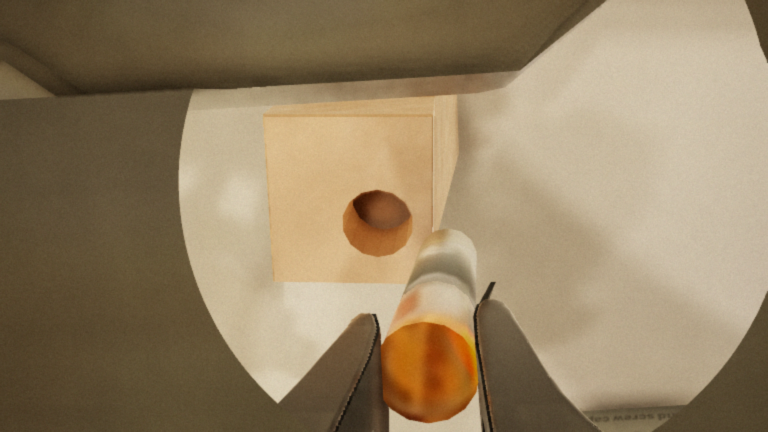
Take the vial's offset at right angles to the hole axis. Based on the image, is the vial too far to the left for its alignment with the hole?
No
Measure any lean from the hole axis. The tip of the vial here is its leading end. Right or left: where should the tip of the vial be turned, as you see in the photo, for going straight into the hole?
left
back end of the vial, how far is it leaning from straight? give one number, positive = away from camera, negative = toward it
-8°
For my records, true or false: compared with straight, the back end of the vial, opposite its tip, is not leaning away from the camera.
True
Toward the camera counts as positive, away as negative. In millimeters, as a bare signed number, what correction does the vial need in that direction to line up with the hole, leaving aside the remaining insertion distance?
5.0
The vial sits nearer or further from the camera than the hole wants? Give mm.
Further, 5.0 mm.
